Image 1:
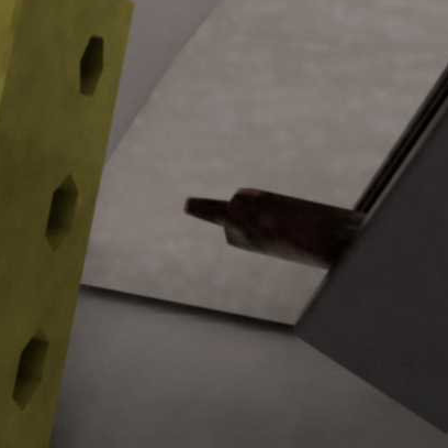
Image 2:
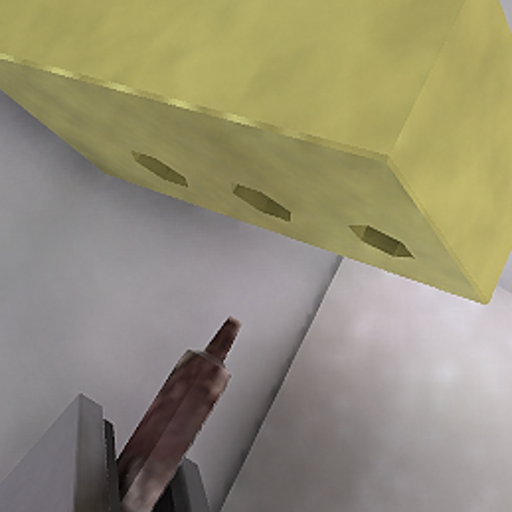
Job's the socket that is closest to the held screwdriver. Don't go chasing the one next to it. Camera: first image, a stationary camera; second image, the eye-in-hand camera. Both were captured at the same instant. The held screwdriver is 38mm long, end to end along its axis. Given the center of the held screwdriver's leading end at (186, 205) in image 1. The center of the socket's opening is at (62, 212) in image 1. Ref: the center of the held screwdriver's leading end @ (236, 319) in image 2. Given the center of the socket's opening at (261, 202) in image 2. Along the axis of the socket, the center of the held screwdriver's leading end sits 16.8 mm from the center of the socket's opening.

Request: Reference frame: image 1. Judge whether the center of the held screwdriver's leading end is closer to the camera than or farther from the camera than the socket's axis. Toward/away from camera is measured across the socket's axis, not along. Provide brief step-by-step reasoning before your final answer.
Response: Image 1: leading end at (186, 205), socket at (62, 212)
Image 2: leading end at (236, 319), socket at (261, 202)
Let g be the gap along the axis, d the offset away from image 1's camera, and s the offset downward in image 1
s ≈ -4.1 mm
In image 1 it looks 16.7 mm out along the axis: 0.94 g + 0.34 d + 0.01 s = 16.7
In image 2 it looks 4.7 mm across the axis (right is positive): 0.54 d - 0.84 s = 4.7
Solving: g = 17.0 mm, d = 2.3 mm
So: Farther

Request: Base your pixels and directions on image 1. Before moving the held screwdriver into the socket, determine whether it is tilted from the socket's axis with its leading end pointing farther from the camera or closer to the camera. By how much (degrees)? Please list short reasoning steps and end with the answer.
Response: Leading end at (186, 205)
20 mm back along its center line: (323, 236)
If it were straight, that would be at (325, 230)
The difference has a component of 0.9 px closer to the camera
At about 0.66 px/mm, that's 0.9 / 0.66 = 1.4 mm
Its rear end leans asin(1.4 / 20) = 4° that way, so its leading end points farther from the camera
So: 4° farther

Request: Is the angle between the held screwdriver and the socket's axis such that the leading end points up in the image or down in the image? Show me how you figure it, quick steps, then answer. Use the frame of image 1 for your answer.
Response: Leading end at (186, 205)
20 mm back along its center line: (323, 236)
If it were straight, that would be at (325, 230)
The difference has a component of 6.5 px down in the image
At about 7.54 px/mm, that's 6.5 / 7.54 = 0.9 mm
Its rear end leans asin(0.9 / 20) = 3° that way, so its leading end points up in the image
So: Up

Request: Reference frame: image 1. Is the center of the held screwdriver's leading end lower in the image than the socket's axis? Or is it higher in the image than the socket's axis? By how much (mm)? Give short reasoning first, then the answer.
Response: Leading end at (186, 205), socket at (62, 212)
Gap along the axis ≈ 16.8 mm
Pushed straight in, it lands at (74, 184)
Its miss has a component of 29.5 px up in the image
Scale that way ≈ 7.27 px/mm
Offset = 29.5 / 7.27 = 4.1 mm
So: 4.1 mm higher
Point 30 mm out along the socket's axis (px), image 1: (269, 251)
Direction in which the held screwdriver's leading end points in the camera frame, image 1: [-0.96, -0.15, 0.25]
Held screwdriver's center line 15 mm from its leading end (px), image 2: (177, 415)
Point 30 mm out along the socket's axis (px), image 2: (160, 390)
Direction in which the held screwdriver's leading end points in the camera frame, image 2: [0.49, -0.80, 0.35]
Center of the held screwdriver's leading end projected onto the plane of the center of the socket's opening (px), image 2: (289, 217)

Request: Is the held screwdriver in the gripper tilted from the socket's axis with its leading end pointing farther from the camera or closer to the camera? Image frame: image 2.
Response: Farther

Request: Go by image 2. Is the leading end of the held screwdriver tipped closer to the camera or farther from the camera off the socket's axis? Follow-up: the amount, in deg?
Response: 2° farther
